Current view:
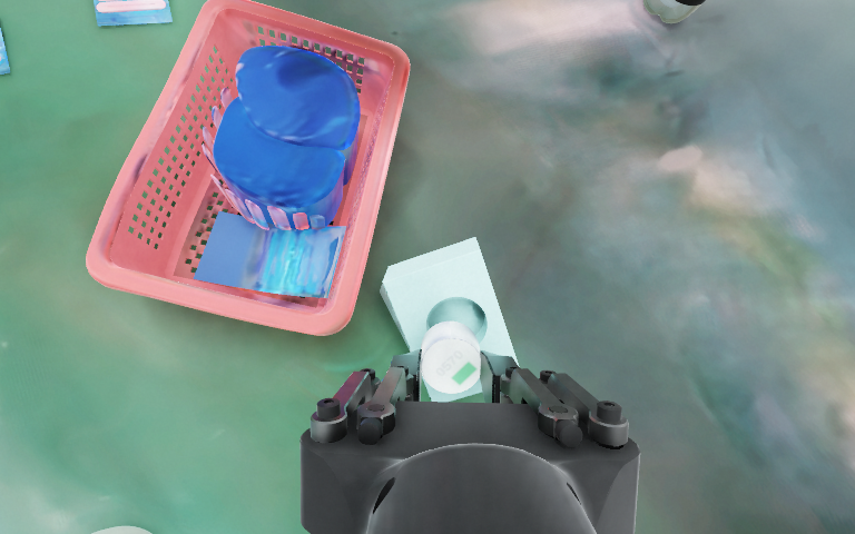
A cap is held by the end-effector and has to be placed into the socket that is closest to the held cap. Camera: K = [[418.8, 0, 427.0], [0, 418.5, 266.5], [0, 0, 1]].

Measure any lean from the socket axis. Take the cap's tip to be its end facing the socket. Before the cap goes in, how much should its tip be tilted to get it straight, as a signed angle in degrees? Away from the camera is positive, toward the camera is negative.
-2.9°
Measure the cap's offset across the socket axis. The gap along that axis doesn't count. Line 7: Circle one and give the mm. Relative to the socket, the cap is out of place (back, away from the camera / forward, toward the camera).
Back, away from the camera, 10.1 mm
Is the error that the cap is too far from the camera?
Yes
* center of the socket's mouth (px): (456, 325)
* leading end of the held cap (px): (449, 347)
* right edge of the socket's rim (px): (487, 323)
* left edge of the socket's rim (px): (426, 327)
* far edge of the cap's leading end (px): (451, 374)
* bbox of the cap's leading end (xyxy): [420, 320, 478, 374]
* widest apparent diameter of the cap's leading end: 58 px
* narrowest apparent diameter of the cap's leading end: 53 px
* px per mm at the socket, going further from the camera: 1.6
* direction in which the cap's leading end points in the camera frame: [0.02, -0.25, 0.97]
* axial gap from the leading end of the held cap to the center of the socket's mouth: 6.9 mm
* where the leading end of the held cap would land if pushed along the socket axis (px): (449, 342)
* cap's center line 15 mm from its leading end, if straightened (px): (450, 361)
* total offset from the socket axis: 11.2 mm
